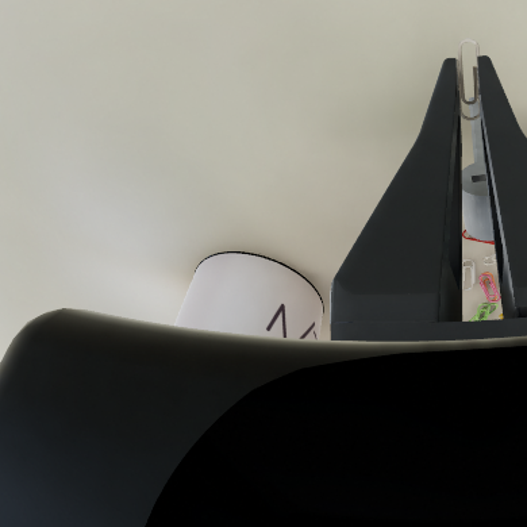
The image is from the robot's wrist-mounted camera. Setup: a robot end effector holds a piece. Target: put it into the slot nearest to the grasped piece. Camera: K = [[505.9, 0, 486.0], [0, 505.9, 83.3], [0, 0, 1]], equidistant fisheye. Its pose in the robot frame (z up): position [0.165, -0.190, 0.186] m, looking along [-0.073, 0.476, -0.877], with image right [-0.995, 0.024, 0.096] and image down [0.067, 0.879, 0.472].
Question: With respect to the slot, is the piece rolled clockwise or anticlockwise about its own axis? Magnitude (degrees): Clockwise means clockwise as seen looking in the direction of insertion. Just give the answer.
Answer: 4° clockwise
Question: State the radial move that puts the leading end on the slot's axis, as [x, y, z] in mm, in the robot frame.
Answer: [-2.1, -0.2, -0.1]
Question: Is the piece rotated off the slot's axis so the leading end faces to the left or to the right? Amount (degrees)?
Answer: 3° left
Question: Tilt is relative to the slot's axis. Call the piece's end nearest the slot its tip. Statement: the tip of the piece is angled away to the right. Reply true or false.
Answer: false
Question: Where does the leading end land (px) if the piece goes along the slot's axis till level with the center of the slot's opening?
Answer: (479, 178)
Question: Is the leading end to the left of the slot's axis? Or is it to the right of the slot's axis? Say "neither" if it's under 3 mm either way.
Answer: neither
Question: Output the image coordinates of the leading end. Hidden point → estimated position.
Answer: (471, 120)
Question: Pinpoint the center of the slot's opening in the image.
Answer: (485, 177)
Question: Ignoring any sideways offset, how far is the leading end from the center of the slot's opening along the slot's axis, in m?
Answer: 0.0232 m
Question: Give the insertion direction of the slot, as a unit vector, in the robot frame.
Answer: [-0.07, 1.00, 0.00]
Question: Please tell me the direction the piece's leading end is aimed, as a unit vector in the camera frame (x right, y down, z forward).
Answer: [0.04, 0.88, 0.47]
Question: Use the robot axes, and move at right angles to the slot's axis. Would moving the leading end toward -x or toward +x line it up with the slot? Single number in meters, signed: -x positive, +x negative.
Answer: 0.0021
